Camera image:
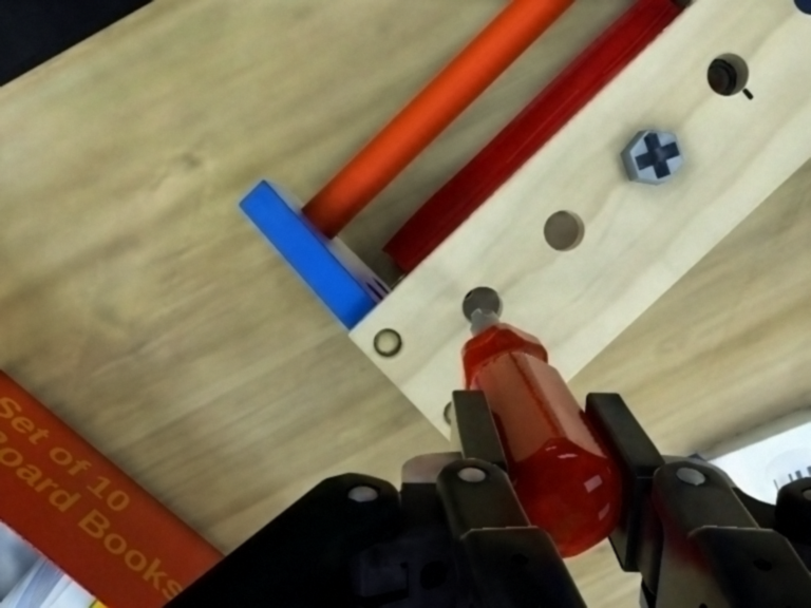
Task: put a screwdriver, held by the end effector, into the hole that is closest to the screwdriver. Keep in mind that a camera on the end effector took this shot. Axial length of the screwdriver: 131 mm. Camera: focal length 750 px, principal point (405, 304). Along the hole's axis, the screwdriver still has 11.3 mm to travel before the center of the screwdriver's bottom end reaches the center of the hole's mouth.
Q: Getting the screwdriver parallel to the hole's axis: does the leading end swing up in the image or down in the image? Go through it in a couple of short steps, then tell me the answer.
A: Leading end at (479, 313)
50 mm back along its center line: (500, 361)
If it were straight, that would be at (497, 335)
The difference has a component of 26.5 px down in the image
At about 3.42 px/mm, that's 26.5 / 3.42 = 7.7 mm
Its tail end leans asin(7.7 / 50) = 9° that way, so its leading end points up in the image
=> down
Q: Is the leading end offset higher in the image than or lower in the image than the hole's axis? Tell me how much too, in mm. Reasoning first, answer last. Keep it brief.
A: Leading end at (479, 313), hole at (482, 306)
Gap along the axis ≈ 11.3 mm
Pushed straight in, it lands at (476, 310)
Its miss has a component of 3.4 px down in the image
Scale that way ≈ 2.69 px/mm
Offset = 3.4 / 2.69 = 1.3 mm
=> lower, 1.3 mm
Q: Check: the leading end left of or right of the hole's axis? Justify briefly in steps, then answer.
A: Leading end at (479, 313), hole at (482, 306)
Gap along the axis ≈ 11.3 mm
Pushed straight in, it lands at (476, 310)
Its miss has a component of 5.9 px left
Scale that way ≈ 2.71 px/mm
Offset = 5.9 / 2.71 = 2.2 mm
=> left
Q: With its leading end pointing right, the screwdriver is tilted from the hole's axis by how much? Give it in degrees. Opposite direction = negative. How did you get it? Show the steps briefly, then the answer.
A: Leading end at (479, 313)
50 mm back along its center line: (500, 361)
If it were straight, that would be at (497, 335)
The difference has a component of 3.6 px right
At about 3.47 px/mm, that's 3.6 / 3.47 = 1.0 mm
Its tail end leans asin(1.0 / 50) = 1° that way, so its leading end points left
=> -1
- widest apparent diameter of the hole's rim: 40 px
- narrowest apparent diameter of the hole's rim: 39 px
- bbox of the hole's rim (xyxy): [462, 286, 502, 326]
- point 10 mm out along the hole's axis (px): (485, 309)
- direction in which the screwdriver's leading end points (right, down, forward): [-0.02, -0.26, 0.96]
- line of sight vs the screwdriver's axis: 17°
